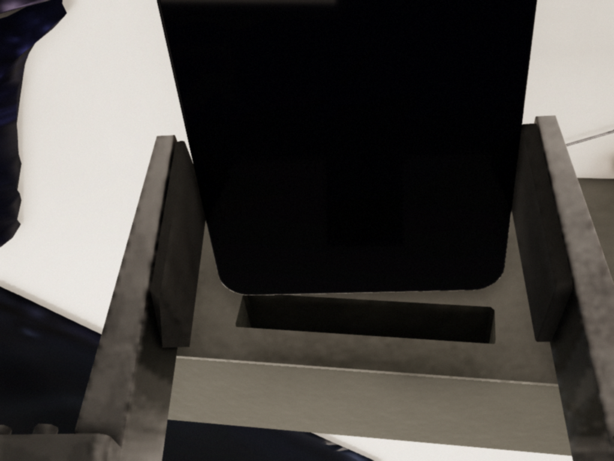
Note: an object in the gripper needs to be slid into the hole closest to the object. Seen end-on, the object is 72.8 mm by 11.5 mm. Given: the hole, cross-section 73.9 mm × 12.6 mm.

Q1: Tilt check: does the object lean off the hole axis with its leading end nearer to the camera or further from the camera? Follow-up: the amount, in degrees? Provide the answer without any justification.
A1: nearer, 7.5°
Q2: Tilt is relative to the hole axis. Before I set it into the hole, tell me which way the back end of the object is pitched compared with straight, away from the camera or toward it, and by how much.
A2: Away from the camera by 7.5°
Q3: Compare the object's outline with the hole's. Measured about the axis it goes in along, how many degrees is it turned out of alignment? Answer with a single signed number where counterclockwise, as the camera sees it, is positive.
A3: +5.9 degrees
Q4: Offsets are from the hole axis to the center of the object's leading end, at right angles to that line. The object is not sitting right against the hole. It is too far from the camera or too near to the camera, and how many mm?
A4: Too near to the camera, by 2.0 mm.
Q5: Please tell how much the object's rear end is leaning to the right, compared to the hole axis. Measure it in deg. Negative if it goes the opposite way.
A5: 0.6
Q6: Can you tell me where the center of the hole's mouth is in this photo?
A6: (363, 317)
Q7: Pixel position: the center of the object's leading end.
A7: (359, 278)
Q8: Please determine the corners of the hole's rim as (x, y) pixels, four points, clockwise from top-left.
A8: (243, 292), (494, 307), (495, 344), (234, 326)
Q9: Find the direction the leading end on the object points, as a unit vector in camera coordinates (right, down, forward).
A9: [0.08, 0.77, 0.63]
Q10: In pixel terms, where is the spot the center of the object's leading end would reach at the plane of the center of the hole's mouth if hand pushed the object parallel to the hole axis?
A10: (362, 322)
